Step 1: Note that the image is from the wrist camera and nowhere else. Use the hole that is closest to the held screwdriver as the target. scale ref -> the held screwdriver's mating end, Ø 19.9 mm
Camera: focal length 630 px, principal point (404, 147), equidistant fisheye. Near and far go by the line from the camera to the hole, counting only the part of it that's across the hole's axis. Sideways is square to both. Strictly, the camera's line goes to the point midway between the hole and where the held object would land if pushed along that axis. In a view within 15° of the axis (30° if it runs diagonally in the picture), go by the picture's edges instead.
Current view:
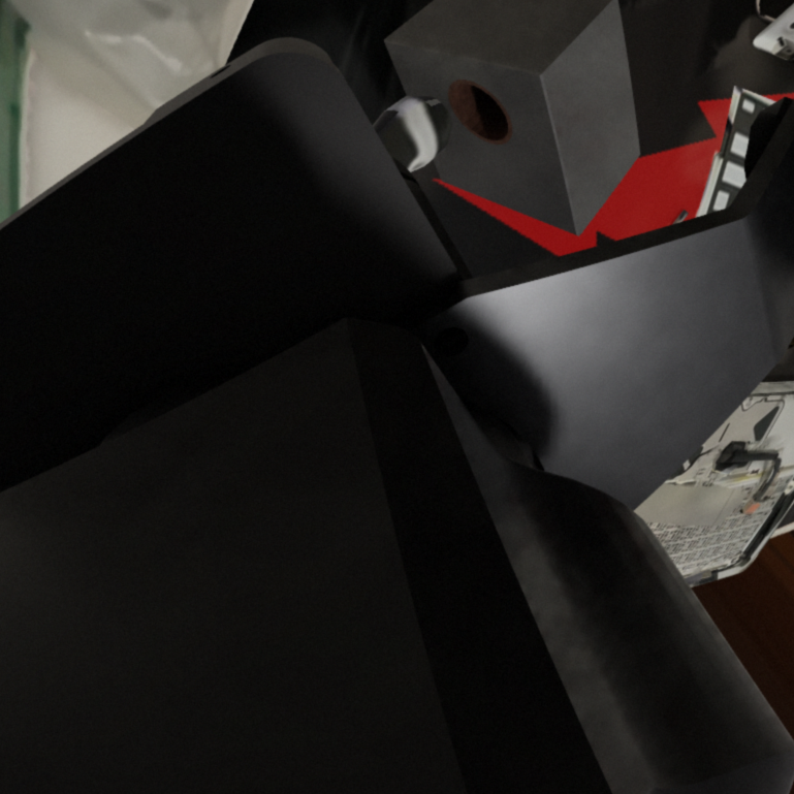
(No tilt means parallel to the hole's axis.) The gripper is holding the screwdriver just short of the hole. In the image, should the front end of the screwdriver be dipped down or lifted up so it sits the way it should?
up
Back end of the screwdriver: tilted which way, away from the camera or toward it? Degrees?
Toward the camera, 6°
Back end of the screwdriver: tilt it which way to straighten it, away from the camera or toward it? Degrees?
Away from the camera, 6°
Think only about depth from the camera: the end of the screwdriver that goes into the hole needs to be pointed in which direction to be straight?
Toward the camera
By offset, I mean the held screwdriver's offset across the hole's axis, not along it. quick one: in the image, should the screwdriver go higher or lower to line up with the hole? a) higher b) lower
b
